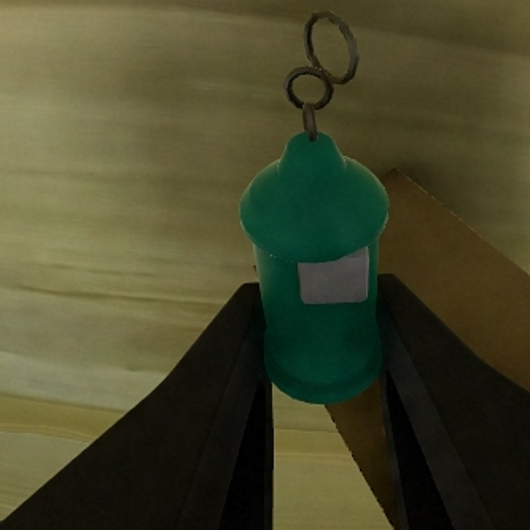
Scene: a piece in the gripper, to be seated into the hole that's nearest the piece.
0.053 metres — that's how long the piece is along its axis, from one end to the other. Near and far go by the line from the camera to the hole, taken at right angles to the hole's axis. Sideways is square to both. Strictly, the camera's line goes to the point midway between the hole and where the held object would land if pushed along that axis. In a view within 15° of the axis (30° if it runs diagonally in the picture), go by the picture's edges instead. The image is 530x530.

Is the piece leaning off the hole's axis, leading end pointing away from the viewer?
yes
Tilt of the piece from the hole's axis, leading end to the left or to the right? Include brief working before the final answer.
Leading end at (323, 354)
50 mm back along its center line: (306, 56)
If it were straight, that would be at (120, 96)
The difference has a component of 170.4 px to the right
At about 9.44 px/mm, that's 170.4 / 9.44 = 18.1 mm
Its rear end leans asin(18.1 / 50) = 21° that way, so its leading end points to the left
Answer: left
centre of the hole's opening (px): (439, 402)
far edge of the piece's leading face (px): (300, 312)
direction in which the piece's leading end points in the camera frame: [0.00, 0.72, 0.70]
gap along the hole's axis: 21.8 mm
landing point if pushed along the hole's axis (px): (379, 420)
